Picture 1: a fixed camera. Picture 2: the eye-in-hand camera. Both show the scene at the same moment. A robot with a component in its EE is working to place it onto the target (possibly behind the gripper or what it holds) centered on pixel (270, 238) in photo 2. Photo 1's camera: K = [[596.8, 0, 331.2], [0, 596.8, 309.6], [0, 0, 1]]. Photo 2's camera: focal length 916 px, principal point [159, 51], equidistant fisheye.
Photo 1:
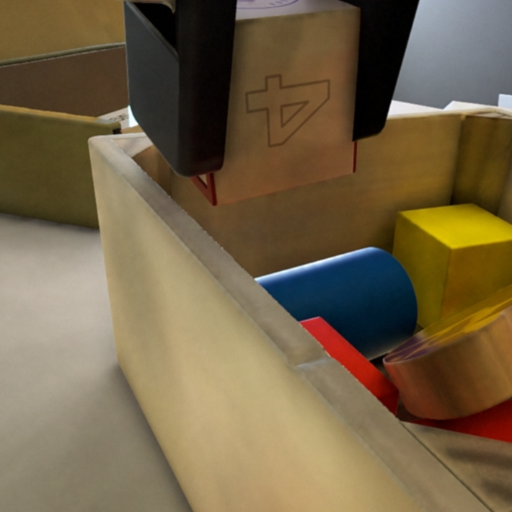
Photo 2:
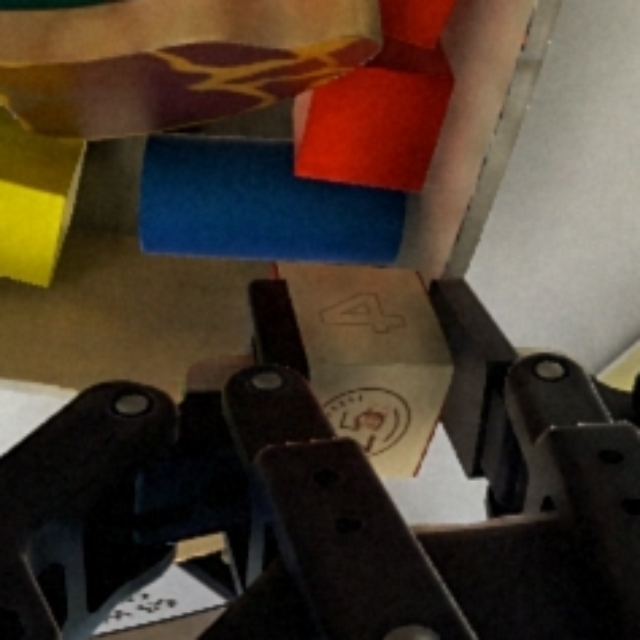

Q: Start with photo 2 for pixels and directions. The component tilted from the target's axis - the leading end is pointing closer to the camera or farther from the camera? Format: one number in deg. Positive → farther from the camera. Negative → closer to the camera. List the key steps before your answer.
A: Leading end at [331, 322]
20 mm back along its center line: [348, 389]
If it were straight, that would be at [334, 397]
The difference has a component of 7.0 px closer to the camera
At about 3.55 px/mm, that's 7.0 / 3.55 = 2.0 mm
Its rear end leans asin(2.0 / 20) = 6° that way, so its leading end points farther from the camera
Answer: +6

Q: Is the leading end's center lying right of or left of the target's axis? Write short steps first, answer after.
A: Leading end at [331, 322], target at [270, 238]
Gap along the axis ≈ 30.6 mm
Pushed straight on, it lands at [326, 228]
Its miss has a component of 55.6 px right
Scale that way ≈ 4.38 px/mm
Offset = 55.6 / 4.38 = 12.7 mm
Answer: right

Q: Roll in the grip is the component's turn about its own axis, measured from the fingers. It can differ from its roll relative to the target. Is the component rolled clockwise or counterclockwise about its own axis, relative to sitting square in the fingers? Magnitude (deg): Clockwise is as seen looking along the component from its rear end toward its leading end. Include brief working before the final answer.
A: Across its leading end, its midline runs from [259, 318] to [400, 325]
Square in the fingers, that would run from [258, 325] to [402, 319]
So it's rolled about 7° clockwise
Answer: 7° clockwise

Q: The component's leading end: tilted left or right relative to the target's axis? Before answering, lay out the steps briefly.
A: Leading end at [331, 322]
20 mm back along its center line: [348, 389]
If it were straight, that would be at [334, 397]
The difference has a component of 13.6 px right
At about 5.44 px/mm, that's 13.6 / 5.44 = 2.5 mm
Its rear end leans asin(2.5 / 20) = 7° that way, so its leading end points left
Answer: left

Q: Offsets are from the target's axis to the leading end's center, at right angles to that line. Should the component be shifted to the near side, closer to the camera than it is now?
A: No

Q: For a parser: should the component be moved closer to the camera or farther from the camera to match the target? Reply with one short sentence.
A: It should be moved farther from the camera.

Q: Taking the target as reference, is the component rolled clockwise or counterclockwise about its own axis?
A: clockwise

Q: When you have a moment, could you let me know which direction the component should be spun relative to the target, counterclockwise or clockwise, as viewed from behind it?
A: Counterclockwise

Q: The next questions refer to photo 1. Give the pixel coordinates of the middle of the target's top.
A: [293, 276]

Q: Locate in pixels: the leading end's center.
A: [256, 160]

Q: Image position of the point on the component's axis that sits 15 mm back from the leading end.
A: [253, 84]

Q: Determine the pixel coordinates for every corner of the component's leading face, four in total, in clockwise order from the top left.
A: [161, 147], [289, 123], [357, 174], [213, 208]

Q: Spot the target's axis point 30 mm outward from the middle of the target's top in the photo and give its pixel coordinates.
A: [297, 152]

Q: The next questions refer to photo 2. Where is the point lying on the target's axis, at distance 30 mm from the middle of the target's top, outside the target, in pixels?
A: [268, 330]

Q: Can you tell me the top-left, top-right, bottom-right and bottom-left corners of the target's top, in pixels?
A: [137, 211], [406, 224], [399, 261], [138, 248]

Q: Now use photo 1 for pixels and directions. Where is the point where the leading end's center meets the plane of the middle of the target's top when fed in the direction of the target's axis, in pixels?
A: [256, 295]
